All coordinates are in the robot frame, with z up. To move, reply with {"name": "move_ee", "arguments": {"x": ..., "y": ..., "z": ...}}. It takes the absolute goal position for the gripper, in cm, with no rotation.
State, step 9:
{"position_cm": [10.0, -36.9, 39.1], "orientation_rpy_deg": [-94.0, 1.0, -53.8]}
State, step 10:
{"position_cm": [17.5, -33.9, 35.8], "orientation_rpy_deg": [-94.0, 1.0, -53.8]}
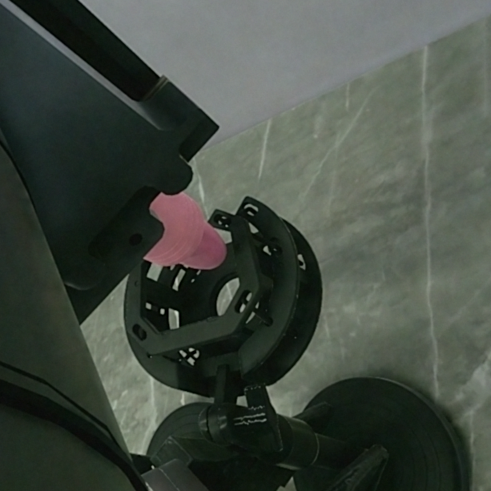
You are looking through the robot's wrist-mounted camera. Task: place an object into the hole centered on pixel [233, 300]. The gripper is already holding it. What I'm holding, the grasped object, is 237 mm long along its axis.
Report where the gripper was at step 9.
[10.0, -36.9, 39.1]

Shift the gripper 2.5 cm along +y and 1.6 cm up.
{"name": "move_ee", "arguments": {"x": 17.5, "y": -31.4, "z": 37.4}}
